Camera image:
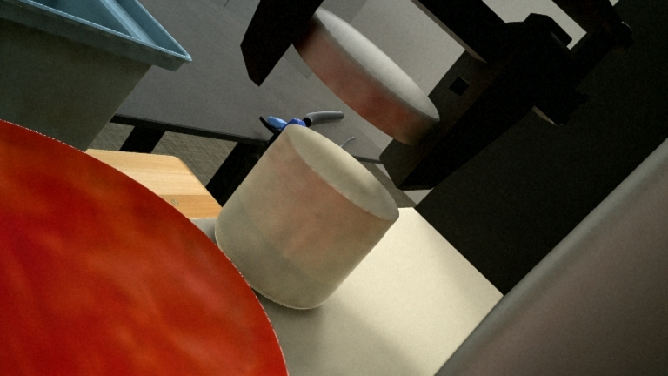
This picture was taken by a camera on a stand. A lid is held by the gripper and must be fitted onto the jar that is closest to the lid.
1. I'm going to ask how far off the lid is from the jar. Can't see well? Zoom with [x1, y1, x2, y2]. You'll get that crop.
[140, 0, 470, 330]
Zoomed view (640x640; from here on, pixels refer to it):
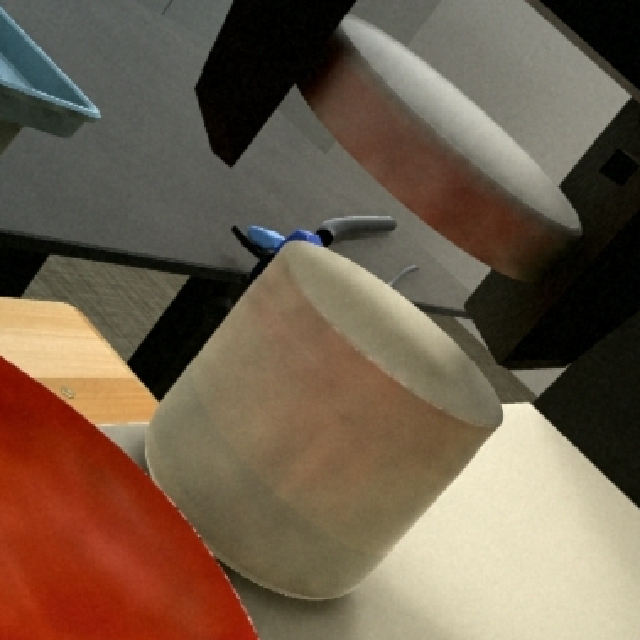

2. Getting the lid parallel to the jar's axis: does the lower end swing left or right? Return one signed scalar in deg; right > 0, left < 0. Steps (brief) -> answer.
Lower end at [421, 168]
10 mm back along its center line: [469, 112]
If it were straight, that would be at [467, 110]
The difference has a component of 3.1 px right
At about 7.47 px/mm, that's 3.1 / 7.47 = 0.4 mm
Its back end leans asin(0.4 / 10) = 2° that way, so its lower end points left
Final answer: +2

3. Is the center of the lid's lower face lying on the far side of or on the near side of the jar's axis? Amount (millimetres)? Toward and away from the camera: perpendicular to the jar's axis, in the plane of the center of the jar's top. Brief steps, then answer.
Lower end at [421, 168], jar at [397, 329]
Gap along the axis ≈ 19.0 mm
Pushed straight on, it lands at [337, 274]
Its miss has a component of 5.2 px to the far side
Scale that way ≈ 1.69 px/mm
Offset = 5.2 / 1.69 = 3.1 mm
Final answer: Far side, 3.1 mm

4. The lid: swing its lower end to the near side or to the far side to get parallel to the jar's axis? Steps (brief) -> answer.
If it were straight, the lid would be seen about 84° from end-on
It's seen about 78° from end-on
Its back end leans 84 - 78 = 6° to the near side, so its lower end points to the far side
Final answer: Near side
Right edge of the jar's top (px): [506, 417]
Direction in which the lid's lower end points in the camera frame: [-0.63, 0.69, 0.36]
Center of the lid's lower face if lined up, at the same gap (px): [484, 224]
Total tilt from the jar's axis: 6 degrees
